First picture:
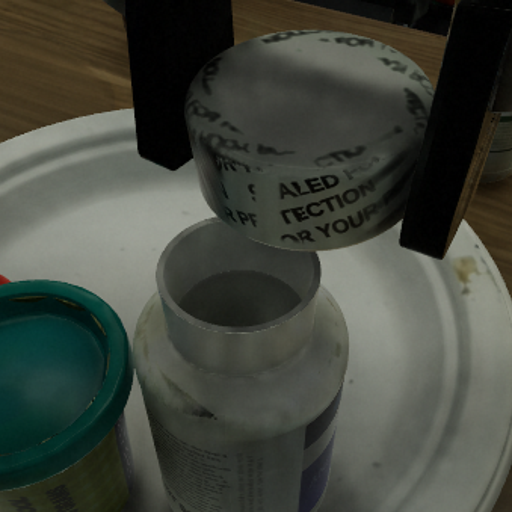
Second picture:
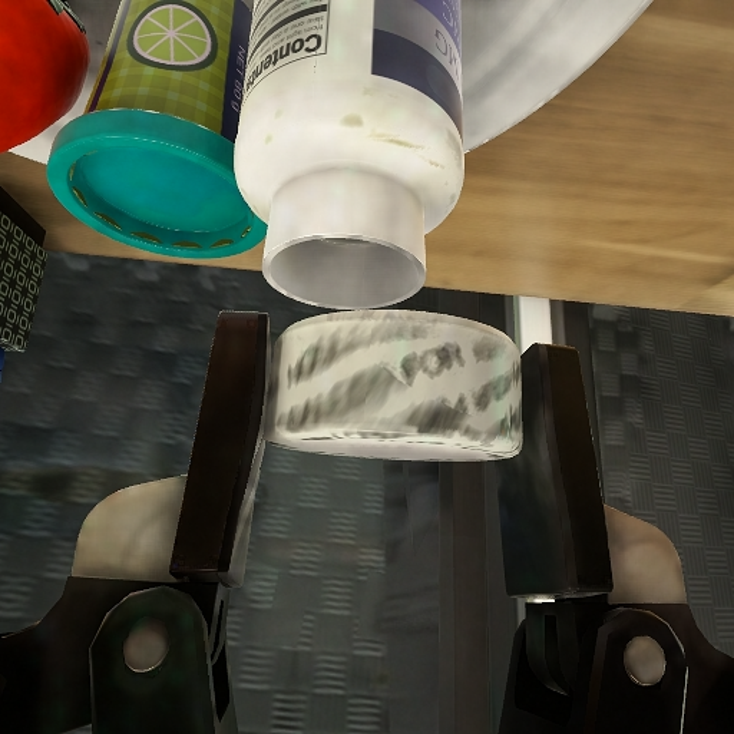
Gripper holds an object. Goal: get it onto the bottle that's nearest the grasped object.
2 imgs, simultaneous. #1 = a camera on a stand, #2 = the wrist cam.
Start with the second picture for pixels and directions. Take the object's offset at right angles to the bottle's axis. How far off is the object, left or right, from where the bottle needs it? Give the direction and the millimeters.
10 mm right

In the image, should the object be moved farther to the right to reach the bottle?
No

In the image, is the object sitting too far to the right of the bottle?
Yes

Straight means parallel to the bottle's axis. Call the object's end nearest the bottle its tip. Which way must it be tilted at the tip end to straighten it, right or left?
left

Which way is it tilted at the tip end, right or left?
right

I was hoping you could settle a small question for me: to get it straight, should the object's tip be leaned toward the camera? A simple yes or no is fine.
No

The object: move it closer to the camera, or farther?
Farther

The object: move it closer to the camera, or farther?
Farther
